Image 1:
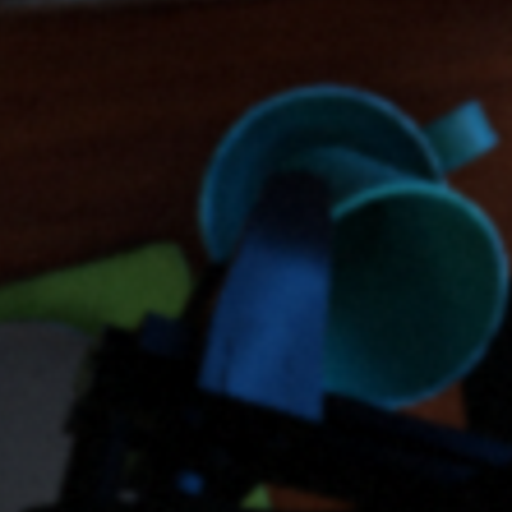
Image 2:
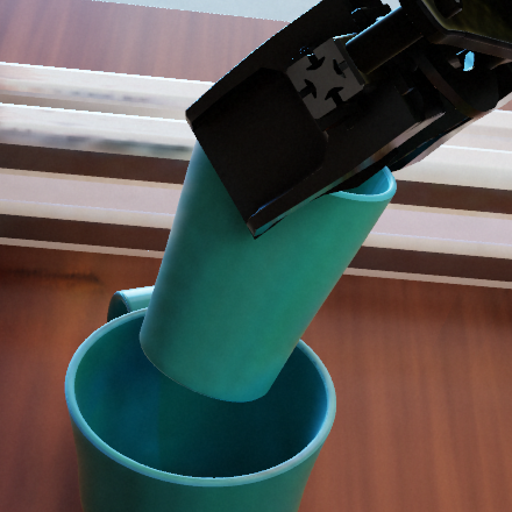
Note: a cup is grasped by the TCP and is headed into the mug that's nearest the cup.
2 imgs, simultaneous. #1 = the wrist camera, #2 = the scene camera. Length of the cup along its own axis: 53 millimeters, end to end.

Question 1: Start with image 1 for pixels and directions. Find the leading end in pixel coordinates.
(324, 210)
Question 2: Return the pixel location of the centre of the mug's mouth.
(325, 210)
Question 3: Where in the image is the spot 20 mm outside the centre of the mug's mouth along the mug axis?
(325, 214)
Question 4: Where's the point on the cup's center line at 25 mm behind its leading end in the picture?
(353, 247)
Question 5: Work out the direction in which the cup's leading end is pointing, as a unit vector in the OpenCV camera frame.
[-0.32, -0.28, 0.90]
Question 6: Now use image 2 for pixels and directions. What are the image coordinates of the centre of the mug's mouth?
(202, 386)
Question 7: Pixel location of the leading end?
(203, 362)
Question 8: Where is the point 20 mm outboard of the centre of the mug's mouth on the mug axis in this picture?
(210, 313)
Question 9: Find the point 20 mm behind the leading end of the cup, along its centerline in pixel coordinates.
(239, 283)
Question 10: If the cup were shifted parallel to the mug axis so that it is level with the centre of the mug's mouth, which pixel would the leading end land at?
(200, 386)
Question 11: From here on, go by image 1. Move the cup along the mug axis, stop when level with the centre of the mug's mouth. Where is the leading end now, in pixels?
(324, 209)
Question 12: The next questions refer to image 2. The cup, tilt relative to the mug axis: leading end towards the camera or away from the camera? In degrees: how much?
13 degrees towards
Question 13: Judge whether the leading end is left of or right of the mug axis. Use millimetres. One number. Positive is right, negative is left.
-0.3
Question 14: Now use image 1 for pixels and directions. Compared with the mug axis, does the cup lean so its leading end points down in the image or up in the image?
Up
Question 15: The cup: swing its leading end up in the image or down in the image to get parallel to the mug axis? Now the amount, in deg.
15 degrees down
